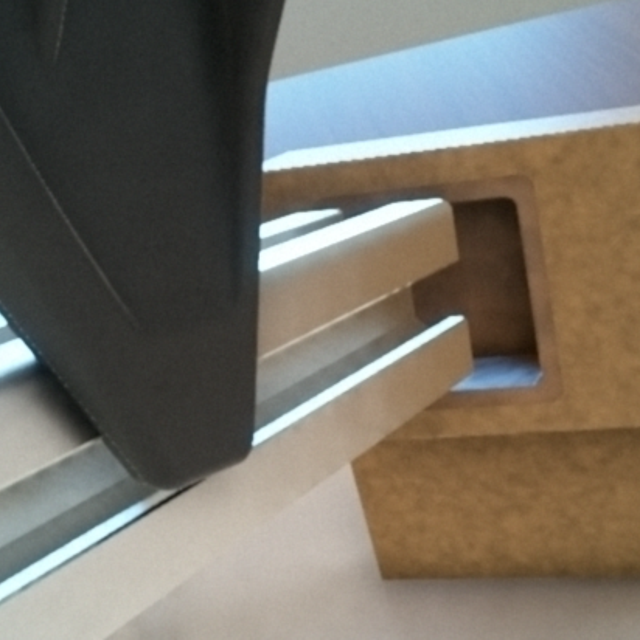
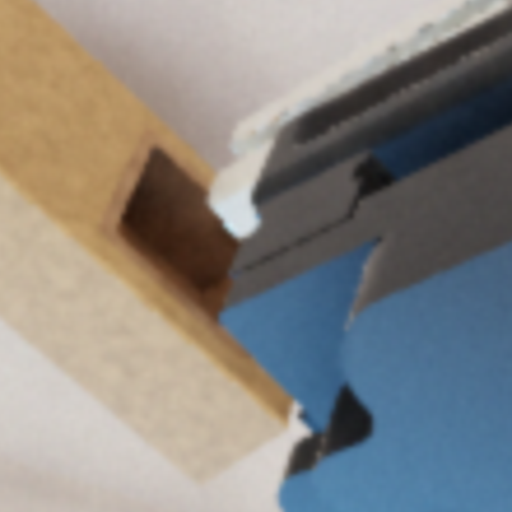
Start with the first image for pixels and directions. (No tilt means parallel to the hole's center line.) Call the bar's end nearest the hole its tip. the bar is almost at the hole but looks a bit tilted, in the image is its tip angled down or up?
its tip is angled down.

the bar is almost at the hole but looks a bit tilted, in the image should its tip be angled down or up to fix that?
its tip should be angled up.

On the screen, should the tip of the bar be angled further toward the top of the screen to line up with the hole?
Yes

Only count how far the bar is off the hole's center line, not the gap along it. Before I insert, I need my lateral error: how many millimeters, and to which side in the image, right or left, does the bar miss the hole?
3 mm, left

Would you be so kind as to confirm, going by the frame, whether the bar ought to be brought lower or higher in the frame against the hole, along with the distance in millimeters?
Lower, 4 mm

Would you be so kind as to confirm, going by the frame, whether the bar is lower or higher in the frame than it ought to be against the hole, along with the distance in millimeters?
Higher, 4 mm

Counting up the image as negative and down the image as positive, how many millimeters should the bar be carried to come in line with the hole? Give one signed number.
+4 mm

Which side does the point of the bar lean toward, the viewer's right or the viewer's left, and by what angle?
The viewer's right, 6°

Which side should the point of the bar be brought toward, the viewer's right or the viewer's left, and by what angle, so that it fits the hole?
The viewer's left, 6°

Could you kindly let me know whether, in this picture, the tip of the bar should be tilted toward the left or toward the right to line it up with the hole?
The tip should be tilted toward the left.
